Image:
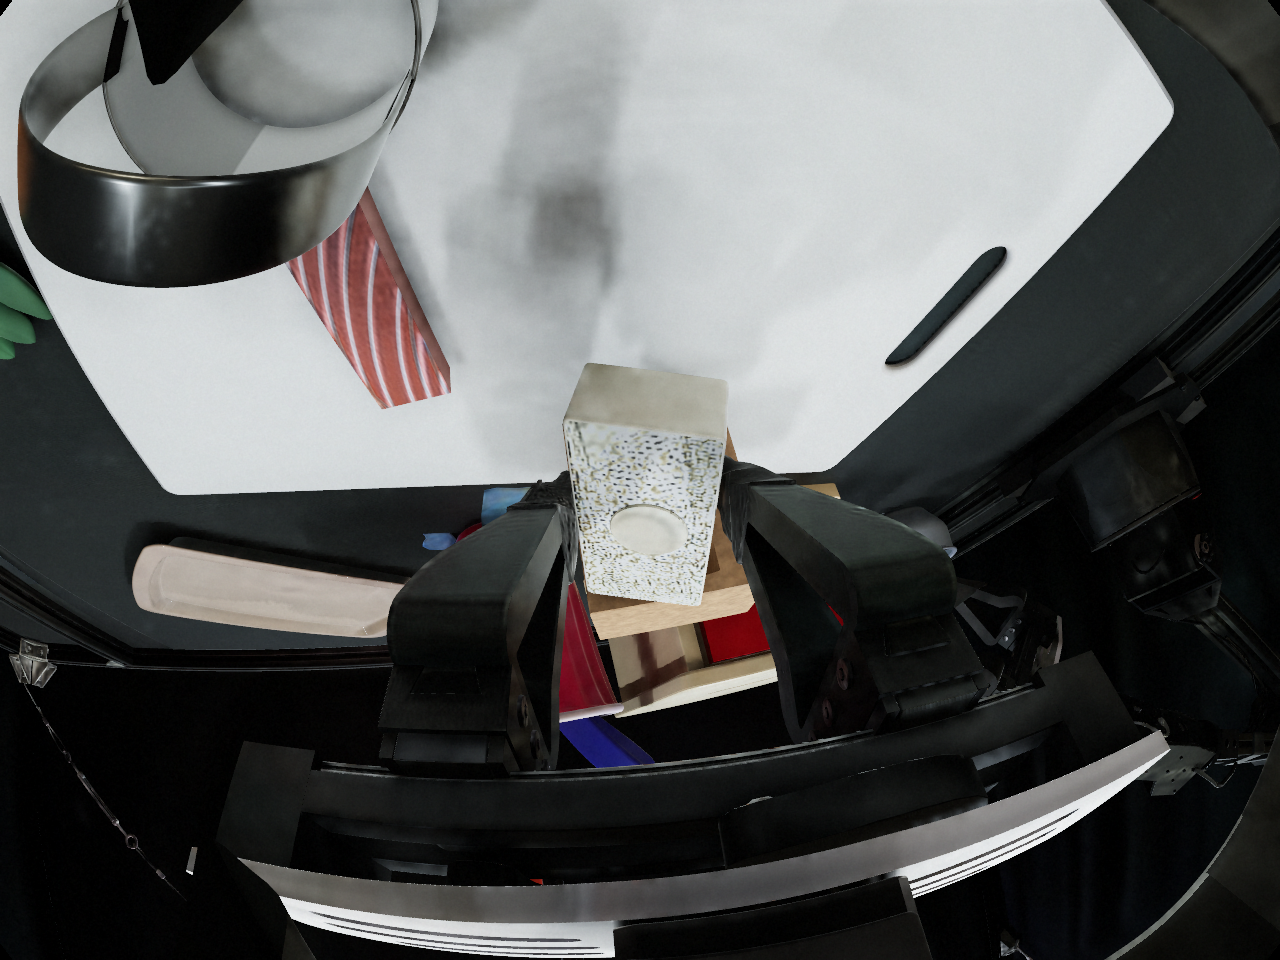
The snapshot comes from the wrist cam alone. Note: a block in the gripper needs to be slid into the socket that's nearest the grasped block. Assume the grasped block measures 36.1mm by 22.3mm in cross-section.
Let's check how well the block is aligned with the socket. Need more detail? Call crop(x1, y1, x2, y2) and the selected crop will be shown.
crop(430, 360, 830, 760)
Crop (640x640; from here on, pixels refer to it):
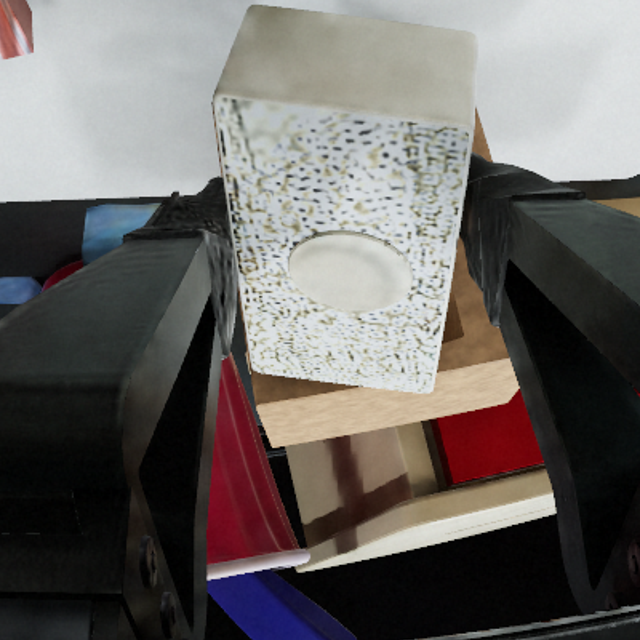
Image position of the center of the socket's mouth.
(371, 306)
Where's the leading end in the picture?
(349, 339)
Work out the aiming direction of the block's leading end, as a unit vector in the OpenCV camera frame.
[0.01, 0.68, 0.73]
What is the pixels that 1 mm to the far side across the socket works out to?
4.3
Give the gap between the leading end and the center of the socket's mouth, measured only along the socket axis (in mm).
11.2 mm
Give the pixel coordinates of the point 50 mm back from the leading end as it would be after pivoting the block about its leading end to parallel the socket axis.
(352, 240)
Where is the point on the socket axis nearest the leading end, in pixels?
(373, 288)
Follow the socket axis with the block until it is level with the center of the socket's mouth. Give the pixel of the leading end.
(348, 354)
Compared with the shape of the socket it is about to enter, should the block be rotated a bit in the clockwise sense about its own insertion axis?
No
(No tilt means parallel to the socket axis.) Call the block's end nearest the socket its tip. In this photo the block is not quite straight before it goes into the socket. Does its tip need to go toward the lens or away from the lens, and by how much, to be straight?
Away from the lens, 15.7°
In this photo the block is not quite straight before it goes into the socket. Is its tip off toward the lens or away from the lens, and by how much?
Toward the lens, 15.7°
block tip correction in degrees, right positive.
-1.6
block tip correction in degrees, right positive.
-1.6
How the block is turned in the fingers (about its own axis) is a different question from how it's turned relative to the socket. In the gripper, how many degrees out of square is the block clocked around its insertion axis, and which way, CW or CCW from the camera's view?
13.6° CW
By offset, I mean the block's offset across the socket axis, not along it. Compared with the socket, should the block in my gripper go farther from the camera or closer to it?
It should go farther from the camera.
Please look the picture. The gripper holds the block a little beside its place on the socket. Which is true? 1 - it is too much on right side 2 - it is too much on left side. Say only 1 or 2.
2
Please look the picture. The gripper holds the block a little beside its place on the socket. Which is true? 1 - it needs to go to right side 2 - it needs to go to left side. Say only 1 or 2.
1
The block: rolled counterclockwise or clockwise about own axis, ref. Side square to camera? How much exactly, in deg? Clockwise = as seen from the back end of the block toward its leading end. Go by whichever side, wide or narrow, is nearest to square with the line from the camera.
clockwise, 7.7°
